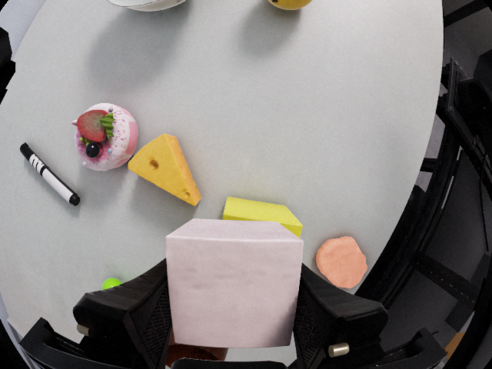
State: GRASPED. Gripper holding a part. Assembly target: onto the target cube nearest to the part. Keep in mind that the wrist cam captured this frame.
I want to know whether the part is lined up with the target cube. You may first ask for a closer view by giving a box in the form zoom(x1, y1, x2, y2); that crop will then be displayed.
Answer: zoom(150, 119, 400, 369)
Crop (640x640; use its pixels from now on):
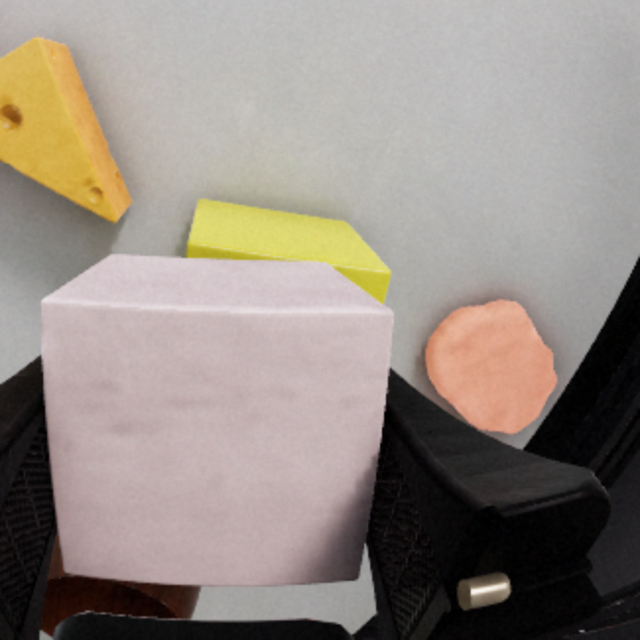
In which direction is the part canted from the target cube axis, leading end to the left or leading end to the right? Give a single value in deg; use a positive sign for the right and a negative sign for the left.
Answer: -1
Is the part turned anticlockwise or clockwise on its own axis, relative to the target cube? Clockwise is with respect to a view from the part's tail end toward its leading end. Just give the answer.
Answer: anticlockwise
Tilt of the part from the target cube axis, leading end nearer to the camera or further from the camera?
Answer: further
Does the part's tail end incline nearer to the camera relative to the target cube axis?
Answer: yes
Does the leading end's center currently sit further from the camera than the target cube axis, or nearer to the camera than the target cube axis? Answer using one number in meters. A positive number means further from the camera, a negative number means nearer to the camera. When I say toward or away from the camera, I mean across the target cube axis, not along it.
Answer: -0.002
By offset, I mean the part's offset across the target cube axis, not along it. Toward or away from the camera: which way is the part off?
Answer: Toward the camera
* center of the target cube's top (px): (274, 351)
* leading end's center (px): (215, 362)
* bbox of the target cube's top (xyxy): [161, 240, 394, 437]
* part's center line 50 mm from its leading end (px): (213, 445)
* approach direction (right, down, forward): [-0.04, -0.14, 0.99]
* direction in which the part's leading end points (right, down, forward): [-0.05, 0.03, 1.00]
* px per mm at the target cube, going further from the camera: 2.9
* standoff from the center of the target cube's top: 0.008 m
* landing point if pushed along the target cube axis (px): (215, 349)
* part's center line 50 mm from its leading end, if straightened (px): (211, 479)
